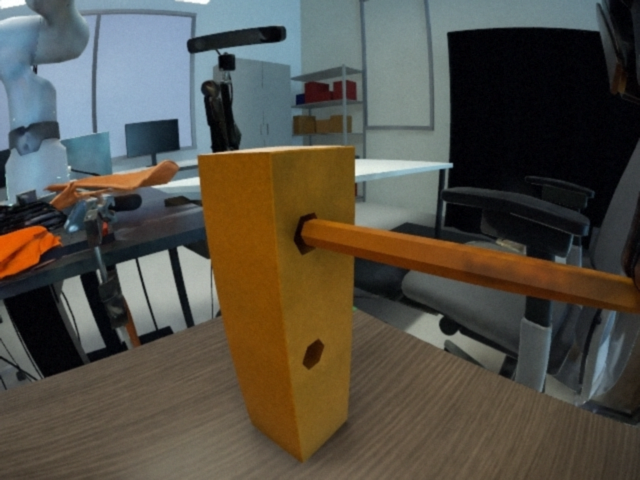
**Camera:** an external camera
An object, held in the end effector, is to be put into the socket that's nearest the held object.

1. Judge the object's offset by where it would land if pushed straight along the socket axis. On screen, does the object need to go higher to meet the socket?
No
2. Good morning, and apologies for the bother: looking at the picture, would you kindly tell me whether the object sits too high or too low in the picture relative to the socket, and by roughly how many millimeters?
Too high, by 1 mm
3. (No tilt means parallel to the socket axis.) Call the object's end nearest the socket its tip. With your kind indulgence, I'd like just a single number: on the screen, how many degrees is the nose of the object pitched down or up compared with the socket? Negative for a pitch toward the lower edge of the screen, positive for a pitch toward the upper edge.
-2°
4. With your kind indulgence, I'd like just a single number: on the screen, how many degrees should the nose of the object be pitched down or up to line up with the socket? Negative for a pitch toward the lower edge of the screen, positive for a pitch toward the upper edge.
+2°
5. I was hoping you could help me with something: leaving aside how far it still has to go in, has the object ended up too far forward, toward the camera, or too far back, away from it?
forward
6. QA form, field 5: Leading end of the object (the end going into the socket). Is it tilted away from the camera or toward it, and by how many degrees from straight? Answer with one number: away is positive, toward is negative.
3°
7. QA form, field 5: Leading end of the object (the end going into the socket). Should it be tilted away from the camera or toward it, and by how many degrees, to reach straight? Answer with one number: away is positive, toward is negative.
-3°
